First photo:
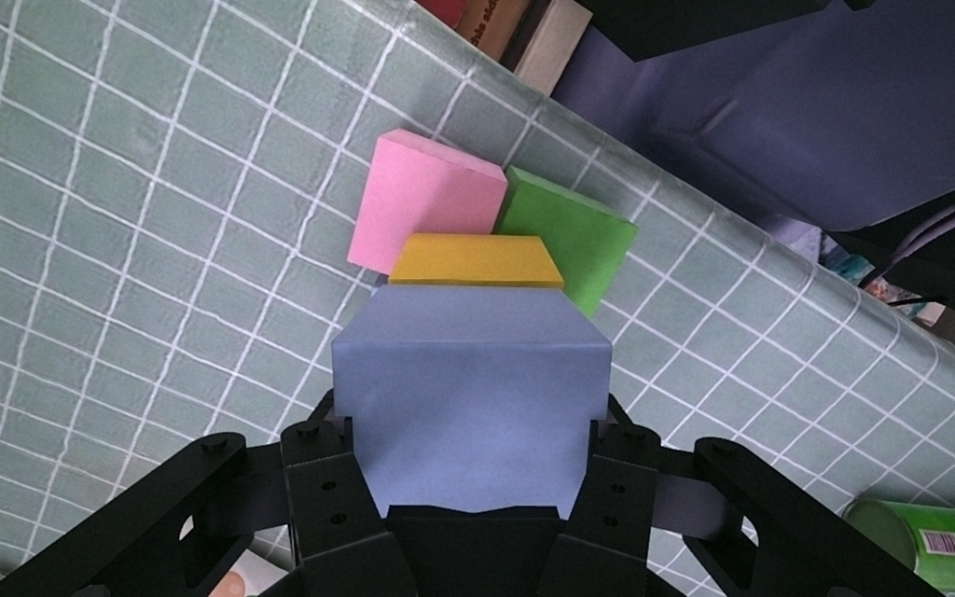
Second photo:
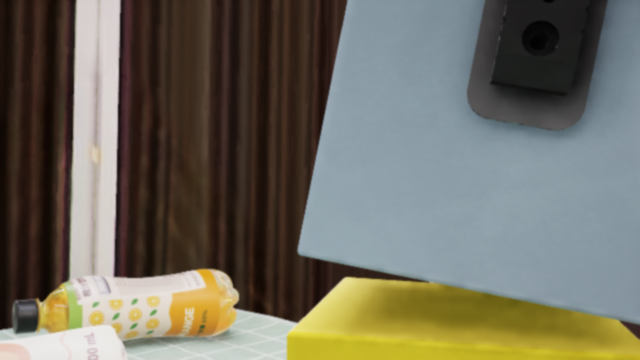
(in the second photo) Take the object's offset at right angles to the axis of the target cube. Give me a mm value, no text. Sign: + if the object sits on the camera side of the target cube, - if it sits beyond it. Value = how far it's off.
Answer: -1.7
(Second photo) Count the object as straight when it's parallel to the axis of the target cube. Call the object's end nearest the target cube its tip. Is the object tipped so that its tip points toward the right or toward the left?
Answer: Its tip points toward the left.
